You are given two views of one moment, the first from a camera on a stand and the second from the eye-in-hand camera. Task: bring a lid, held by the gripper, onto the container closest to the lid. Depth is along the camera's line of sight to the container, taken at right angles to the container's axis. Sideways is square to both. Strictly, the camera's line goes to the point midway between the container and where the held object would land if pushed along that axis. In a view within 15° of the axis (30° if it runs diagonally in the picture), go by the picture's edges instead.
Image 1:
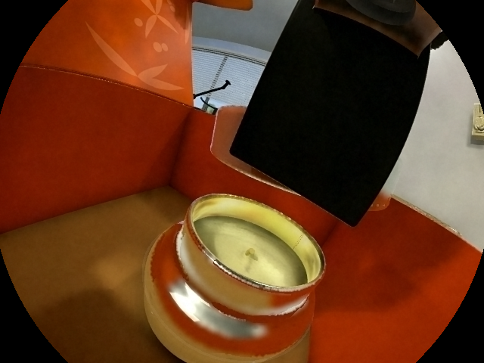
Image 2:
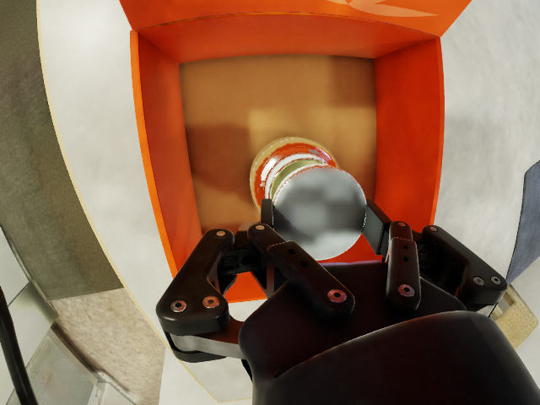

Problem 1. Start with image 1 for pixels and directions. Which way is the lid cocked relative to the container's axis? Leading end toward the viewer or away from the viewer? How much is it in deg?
away, 7.3°
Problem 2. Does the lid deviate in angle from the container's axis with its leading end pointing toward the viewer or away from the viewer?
away
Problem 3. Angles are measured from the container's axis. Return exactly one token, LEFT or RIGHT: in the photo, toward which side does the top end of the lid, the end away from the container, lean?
LEFT
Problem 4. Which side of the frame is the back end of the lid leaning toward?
Left
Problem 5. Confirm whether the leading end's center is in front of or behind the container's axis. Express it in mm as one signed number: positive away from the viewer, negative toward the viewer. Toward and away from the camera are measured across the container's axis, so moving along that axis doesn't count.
1.1
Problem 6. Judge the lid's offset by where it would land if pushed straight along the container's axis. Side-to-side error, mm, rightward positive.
2.5 mm
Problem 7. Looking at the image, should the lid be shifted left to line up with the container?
Yes
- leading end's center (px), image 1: (302, 166)
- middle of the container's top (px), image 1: (262, 229)
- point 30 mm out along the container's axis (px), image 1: (298, 158)
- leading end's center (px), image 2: (317, 210)
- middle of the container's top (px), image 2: (305, 194)
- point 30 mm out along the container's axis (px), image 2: (317, 208)
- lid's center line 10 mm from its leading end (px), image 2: (320, 214)
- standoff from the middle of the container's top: 28.1 mm
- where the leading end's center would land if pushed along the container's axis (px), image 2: (307, 197)
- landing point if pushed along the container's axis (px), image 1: (269, 231)
